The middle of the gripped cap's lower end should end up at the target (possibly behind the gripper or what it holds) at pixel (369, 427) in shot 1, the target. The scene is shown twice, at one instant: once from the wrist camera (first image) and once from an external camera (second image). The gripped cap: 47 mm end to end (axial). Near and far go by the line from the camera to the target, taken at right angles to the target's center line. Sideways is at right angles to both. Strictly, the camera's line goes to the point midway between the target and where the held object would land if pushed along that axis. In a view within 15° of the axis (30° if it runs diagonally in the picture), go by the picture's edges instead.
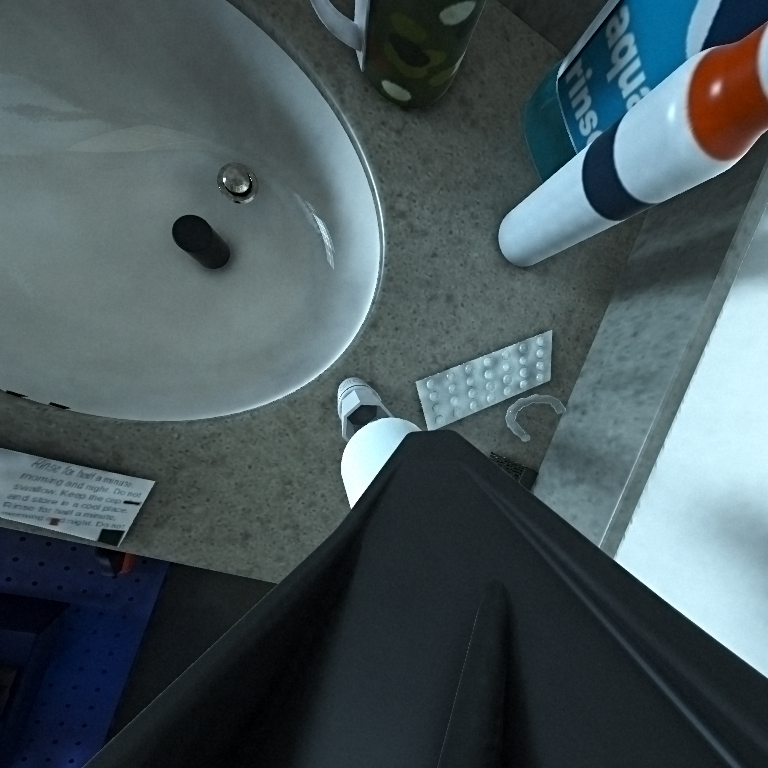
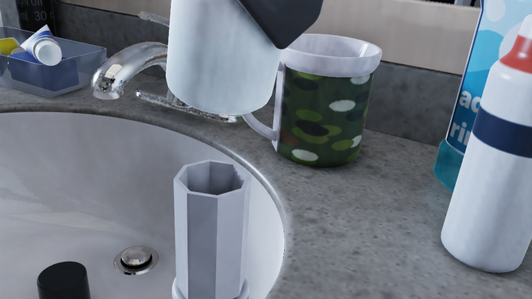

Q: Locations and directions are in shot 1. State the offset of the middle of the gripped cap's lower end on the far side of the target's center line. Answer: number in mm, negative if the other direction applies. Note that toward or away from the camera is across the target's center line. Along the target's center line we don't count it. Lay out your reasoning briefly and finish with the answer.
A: Shot 1: leading end at [384, 457], target at [369, 427]
Shot 2: leading end at [218, 89], target at [213, 177]
Let g be the gap along the axis, d the offset away from shot 1's camera, and s the offset to the right in shot 1
s ≈ 0.6 mm
In shot 1 it looks 11.2 mm out along the axis: 0.29 g + 0.96 d - 0.01 s = 11.2
In shot 2 it looks 24.9 mm out along the axis: 0.87 g - 0.49 d + 0.11 s = 24.9
Solving: g = 30.0 mm, d = 2.6 mm
Final answer: +2.6
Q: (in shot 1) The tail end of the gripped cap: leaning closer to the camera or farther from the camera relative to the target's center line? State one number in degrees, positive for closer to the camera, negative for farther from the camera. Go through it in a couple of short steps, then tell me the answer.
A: If it were straight, the gripped cap would be seen about 24° from end-on
It's seen about 36° from end-on
Its tail end leans 36 - 24 = 12° farther from the camera, so its leading end points closer to the camera
Final answer: -12
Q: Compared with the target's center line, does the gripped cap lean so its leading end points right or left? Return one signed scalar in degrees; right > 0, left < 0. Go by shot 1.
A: -4
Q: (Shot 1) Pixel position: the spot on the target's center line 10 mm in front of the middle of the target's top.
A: [371, 433]
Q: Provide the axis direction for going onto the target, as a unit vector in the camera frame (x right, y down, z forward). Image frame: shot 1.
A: [-0.18, -0.10, 0.98]
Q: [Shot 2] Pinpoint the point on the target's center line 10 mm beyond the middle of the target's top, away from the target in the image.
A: [213, 149]
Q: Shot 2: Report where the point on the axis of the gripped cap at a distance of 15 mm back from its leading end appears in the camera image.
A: [226, 40]
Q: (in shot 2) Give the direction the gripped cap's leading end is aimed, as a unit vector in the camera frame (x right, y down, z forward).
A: [-0.20, 0.79, 0.58]
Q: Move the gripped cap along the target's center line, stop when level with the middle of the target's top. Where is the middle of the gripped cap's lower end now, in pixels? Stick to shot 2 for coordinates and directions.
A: [216, 181]
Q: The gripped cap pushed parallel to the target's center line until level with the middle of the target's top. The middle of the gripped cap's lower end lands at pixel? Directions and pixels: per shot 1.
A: [372, 431]
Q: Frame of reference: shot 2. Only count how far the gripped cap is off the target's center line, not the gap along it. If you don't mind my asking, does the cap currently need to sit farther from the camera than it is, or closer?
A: farther
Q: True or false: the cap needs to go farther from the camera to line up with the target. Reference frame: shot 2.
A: True
